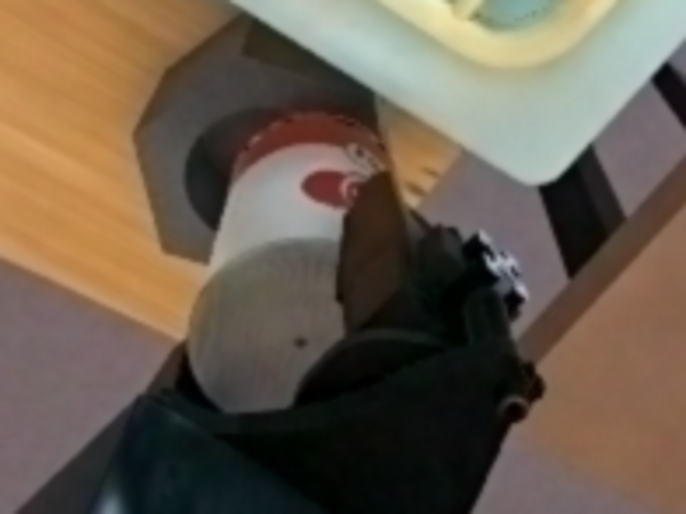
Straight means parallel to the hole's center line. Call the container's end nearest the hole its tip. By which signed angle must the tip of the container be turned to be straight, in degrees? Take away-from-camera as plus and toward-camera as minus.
-4°
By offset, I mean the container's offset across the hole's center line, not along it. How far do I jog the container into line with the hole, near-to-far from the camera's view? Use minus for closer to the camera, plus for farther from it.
+9.3 mm
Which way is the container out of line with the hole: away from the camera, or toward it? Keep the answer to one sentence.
It is out of line toward the camera.
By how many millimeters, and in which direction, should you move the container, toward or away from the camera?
9.3 mm away from the camera
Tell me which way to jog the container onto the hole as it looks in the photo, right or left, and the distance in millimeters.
Left, 13.9 millimeters
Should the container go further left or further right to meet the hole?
left
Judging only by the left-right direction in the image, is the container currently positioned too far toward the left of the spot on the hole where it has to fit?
No
